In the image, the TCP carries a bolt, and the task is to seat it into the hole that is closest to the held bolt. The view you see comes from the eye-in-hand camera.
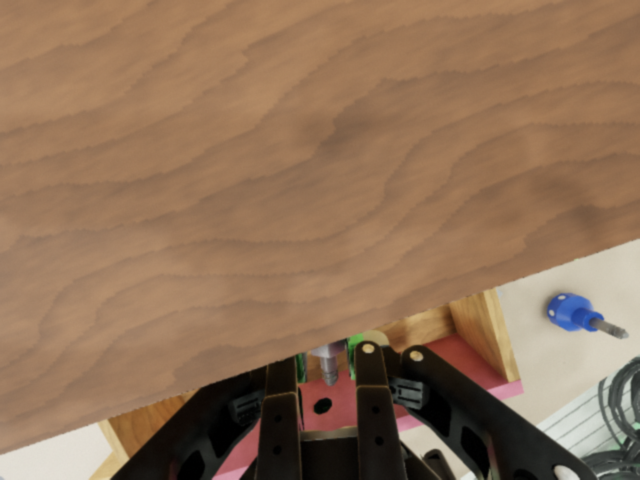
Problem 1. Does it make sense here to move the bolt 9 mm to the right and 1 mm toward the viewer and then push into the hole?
No. That move goes the wrong way. Tilt the bolt's tail end 14 degrees to the left and 4 degrees away from the viewer, pivoting on its leading end. Move the bolt 9 mm to the left and 1 mm toward the viewer. Then slide it straight in.
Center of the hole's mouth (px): (322, 404)
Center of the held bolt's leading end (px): (331, 383)
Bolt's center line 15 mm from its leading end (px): (328, 360)
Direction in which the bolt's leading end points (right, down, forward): [0.11, 0.98, 0.16]
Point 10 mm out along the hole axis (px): (316, 390)
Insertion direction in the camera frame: [0.34, 0.93, 0.15]
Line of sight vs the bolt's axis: 52 degrees
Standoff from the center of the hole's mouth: 9 mm
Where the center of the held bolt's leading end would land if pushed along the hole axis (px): (336, 396)
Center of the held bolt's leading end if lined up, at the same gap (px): (317, 391)
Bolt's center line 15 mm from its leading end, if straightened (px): (322, 361)
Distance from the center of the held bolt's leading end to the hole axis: 10 mm
